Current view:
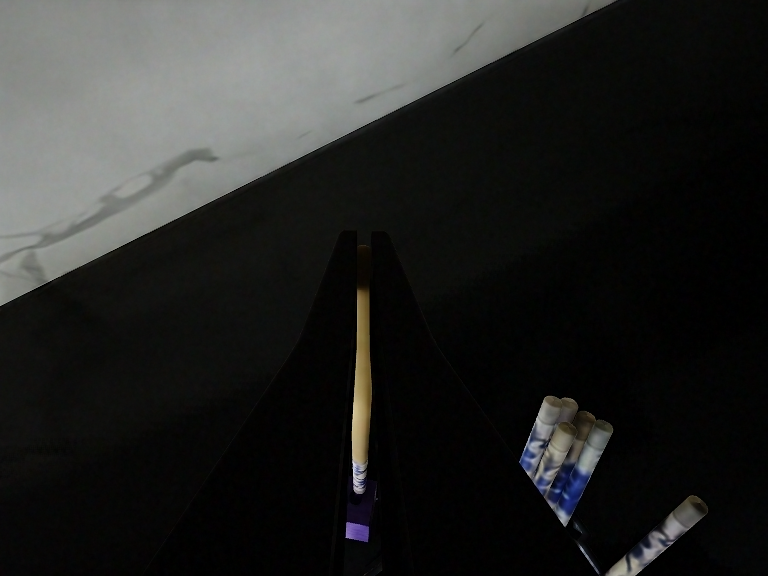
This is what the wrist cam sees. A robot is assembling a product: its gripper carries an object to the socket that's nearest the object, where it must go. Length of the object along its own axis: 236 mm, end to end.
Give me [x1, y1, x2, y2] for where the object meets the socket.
[300, 440, 400, 540]
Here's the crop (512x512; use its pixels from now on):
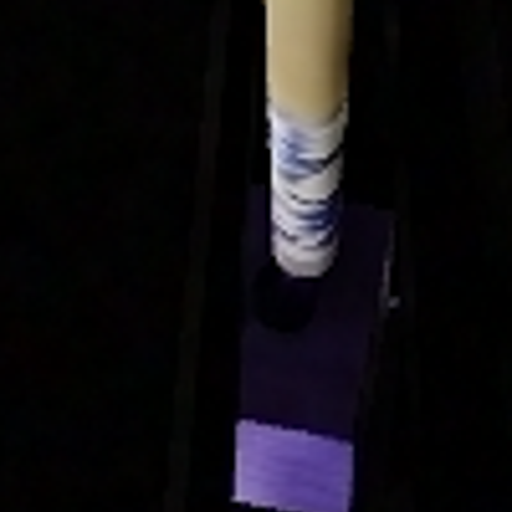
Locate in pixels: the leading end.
(306, 244)
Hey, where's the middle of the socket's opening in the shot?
(284, 295)
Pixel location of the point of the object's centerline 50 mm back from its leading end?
(307, 143)
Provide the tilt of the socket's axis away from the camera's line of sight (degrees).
15°
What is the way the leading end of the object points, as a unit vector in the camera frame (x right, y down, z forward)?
[-0.04, 0.53, 0.85]
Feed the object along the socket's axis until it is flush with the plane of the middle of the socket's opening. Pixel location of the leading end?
(306, 250)
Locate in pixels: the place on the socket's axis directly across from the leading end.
(284, 289)
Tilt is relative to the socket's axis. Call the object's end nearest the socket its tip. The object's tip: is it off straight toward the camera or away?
Away, by 5°.
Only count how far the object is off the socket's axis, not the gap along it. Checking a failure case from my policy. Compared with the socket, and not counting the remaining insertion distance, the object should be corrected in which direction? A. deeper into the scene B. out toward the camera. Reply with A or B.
B
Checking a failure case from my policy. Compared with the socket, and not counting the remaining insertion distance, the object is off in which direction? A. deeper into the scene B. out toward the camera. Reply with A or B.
A
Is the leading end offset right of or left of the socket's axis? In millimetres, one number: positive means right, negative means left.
3
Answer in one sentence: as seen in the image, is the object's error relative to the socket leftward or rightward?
Its error is rightward.
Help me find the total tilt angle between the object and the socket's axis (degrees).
5°
